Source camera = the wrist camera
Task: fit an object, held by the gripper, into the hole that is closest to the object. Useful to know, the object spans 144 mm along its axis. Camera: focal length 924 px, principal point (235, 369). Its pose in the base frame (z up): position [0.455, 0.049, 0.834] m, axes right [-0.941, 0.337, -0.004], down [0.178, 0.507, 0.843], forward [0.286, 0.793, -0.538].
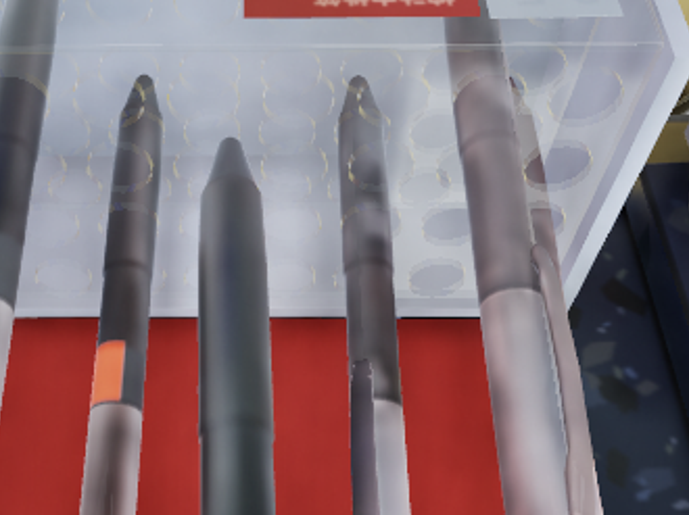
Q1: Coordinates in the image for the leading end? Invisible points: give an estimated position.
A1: (230, 141)
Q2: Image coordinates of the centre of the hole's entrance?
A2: (203, 102)
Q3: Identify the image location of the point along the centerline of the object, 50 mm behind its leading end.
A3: (235, 389)
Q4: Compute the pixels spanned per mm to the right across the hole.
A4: 5.5
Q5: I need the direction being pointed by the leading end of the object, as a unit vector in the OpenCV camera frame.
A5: [-0.02, -0.84, 0.54]
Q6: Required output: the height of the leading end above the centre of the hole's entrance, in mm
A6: 12.6 mm
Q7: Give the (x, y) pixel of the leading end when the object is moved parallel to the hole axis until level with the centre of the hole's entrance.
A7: (230, 91)
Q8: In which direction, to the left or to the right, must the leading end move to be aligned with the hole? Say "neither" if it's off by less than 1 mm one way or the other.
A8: left
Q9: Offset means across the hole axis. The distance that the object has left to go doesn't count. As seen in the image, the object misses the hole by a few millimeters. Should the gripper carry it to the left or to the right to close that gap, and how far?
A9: To the left, 4.8 mm
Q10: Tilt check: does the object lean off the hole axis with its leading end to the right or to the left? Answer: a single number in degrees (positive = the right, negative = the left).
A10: -1
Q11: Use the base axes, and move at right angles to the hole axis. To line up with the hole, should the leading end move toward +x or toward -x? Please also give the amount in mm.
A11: +x, 5.5 mm
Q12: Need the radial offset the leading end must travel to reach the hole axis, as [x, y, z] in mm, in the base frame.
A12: [5.5, 0.6, 0.0]
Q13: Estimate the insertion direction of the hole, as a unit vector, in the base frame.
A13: [0.00, 0.00, -1.00]
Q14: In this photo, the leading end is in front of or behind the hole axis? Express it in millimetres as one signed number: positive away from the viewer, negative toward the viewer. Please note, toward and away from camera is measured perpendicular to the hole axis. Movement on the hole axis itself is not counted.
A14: -2.6
